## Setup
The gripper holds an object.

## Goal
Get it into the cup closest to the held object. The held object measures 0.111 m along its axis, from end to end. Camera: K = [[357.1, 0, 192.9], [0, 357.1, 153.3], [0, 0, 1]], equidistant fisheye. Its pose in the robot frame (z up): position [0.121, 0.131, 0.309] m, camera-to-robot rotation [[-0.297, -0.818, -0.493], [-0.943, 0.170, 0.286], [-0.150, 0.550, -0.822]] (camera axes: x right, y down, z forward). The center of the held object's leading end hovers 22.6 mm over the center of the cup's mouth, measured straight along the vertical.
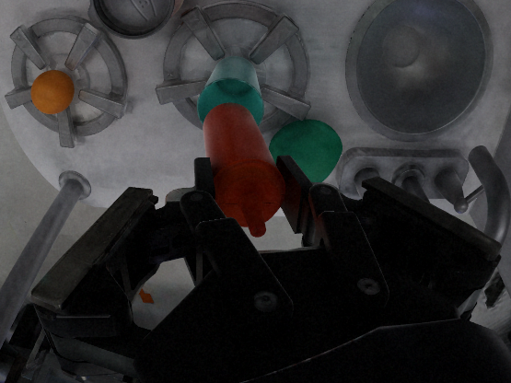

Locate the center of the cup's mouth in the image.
(230, 109)
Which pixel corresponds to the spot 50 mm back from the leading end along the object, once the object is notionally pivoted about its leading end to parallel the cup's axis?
(223, 172)
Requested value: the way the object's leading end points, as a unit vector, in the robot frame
[-0.10, 0.20, -0.98]
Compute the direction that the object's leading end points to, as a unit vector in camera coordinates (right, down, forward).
[-0.01, -0.42, 0.91]
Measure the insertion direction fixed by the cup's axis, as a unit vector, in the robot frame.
[0.00, 0.00, -1.00]
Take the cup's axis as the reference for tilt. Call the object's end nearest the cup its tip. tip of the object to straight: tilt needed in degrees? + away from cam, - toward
-10°
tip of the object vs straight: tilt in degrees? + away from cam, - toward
+10°
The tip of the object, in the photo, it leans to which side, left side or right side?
left
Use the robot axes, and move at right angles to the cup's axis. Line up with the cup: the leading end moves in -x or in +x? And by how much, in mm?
+x, 2 mm
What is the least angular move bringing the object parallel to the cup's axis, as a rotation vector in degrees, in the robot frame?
[-11, -6, 0]
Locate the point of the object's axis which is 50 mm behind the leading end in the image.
(238, 160)
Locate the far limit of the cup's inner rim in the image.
(226, 137)
